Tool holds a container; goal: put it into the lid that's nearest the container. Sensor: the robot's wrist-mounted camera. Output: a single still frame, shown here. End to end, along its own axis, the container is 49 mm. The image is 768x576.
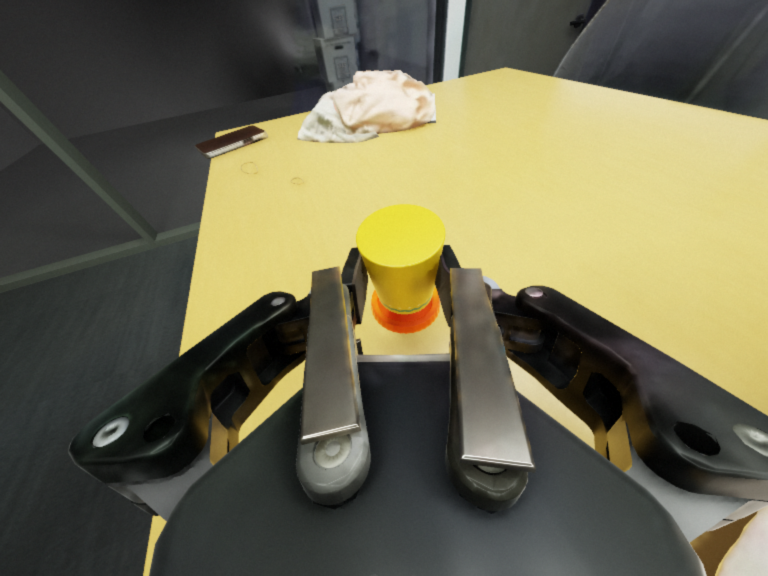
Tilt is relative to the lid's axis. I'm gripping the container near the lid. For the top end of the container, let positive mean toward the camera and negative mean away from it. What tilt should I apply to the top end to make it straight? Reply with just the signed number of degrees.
-6
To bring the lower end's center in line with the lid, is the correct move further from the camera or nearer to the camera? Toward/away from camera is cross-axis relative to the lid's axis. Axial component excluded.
Further
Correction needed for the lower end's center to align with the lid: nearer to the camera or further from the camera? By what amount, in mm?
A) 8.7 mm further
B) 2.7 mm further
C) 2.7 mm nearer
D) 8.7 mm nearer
A
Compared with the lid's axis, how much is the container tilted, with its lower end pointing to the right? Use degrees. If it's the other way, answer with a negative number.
2
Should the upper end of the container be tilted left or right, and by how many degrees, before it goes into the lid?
Right, 2 degrees
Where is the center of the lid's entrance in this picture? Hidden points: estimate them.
[404, 297]
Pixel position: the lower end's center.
[405, 290]
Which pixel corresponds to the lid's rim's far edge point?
[403, 277]
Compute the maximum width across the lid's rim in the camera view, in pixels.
55 px
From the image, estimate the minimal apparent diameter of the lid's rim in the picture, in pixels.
43 px
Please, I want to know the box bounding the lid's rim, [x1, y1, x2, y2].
[377, 277, 432, 321]
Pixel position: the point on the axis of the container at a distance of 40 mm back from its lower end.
[400, 245]
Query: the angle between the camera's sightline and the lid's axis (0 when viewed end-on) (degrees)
38°
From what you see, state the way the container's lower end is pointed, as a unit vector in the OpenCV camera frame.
[0.12, 0.56, 0.82]
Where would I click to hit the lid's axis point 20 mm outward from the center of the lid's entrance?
[403, 278]
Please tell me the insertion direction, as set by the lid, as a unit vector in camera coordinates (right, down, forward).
[0.09, 0.64, 0.76]
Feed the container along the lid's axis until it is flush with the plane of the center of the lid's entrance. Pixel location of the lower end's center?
[405, 307]
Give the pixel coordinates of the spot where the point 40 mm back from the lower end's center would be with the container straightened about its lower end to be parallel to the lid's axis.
[402, 240]
